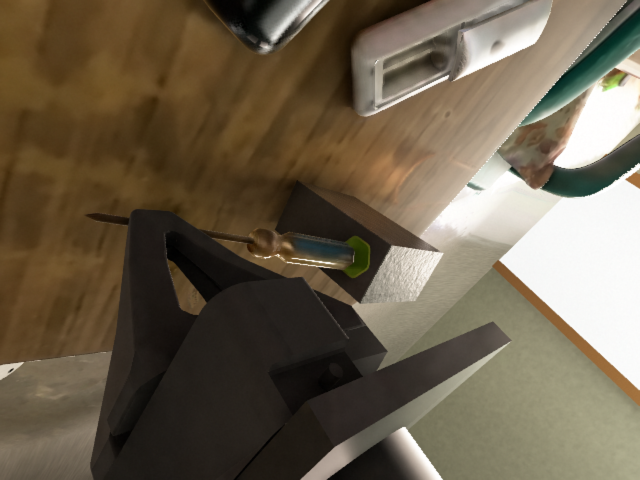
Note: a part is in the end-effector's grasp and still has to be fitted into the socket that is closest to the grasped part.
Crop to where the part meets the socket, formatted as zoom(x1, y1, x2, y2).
zoom(260, 200, 380, 320)
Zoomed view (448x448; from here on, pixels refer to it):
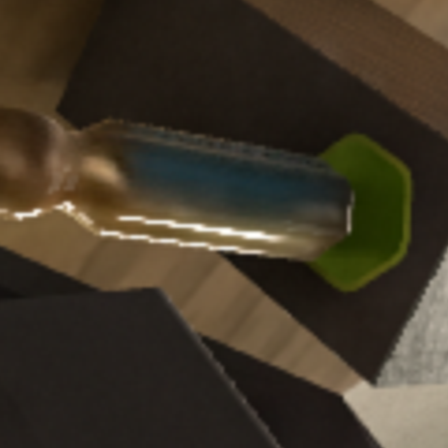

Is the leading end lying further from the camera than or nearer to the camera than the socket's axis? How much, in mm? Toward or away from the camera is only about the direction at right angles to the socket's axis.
Further, 1.7 mm

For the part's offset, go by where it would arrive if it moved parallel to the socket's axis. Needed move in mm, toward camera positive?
1.7 mm

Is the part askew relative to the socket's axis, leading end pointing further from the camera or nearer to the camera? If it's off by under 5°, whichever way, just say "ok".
Nearer

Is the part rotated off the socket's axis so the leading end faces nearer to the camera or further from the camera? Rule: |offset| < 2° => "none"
Nearer

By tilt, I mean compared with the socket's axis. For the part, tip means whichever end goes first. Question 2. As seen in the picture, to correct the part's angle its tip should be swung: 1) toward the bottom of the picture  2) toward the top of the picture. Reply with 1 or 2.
2

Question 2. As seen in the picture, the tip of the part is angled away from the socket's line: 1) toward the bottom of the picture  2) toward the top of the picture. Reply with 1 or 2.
1
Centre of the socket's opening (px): (351, 212)
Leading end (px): (331, 211)
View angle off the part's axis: 46°
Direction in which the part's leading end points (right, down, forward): [0.75, 0.14, 0.64]
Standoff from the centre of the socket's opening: 2.2 mm
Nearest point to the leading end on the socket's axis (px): (341, 211)
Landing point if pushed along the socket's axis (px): (341, 212)
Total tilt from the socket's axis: 8°
